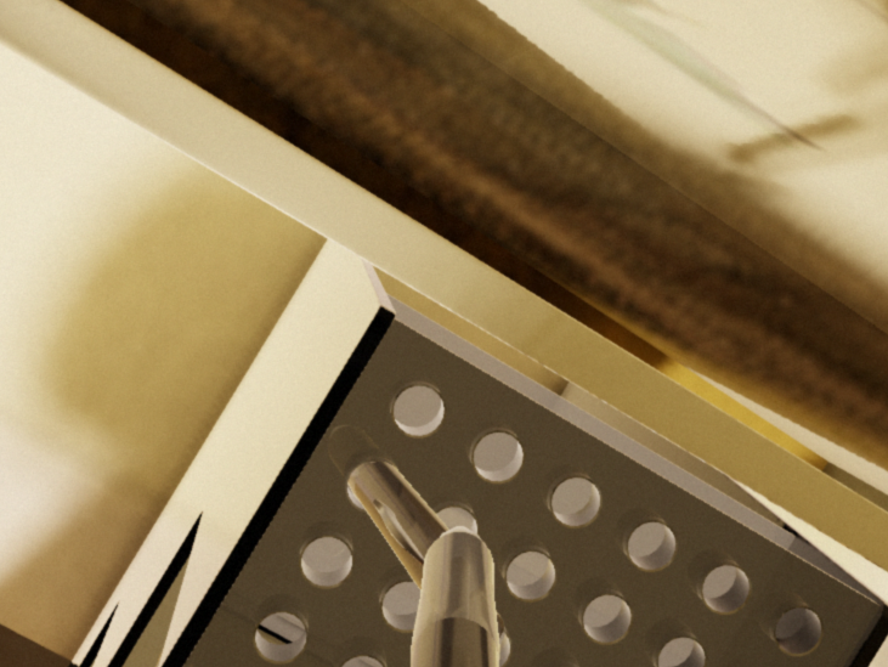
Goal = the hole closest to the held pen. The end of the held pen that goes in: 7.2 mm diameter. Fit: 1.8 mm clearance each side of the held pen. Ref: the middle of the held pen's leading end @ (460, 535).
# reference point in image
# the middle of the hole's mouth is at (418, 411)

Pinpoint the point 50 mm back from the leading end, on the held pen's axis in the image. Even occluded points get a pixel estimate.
(455, 645)
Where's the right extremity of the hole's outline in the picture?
(444, 410)
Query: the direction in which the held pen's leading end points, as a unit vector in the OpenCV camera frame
[-0.01, -0.07, 1.00]
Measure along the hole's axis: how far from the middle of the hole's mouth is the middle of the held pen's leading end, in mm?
Unclear when looking along the axis: about 52 to 82 mm. A side view would settle it.
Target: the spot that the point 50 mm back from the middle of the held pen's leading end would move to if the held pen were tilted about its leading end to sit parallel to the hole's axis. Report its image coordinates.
(510, 649)
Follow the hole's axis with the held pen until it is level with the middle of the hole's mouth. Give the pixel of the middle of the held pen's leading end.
(418, 441)
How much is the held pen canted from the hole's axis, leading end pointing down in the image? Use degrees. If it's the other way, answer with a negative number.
1
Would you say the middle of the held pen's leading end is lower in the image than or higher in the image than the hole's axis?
Lower
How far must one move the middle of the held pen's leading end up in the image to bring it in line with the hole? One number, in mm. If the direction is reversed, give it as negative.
6.7
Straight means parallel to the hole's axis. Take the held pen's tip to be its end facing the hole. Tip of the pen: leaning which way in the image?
Right
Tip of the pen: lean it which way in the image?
Left
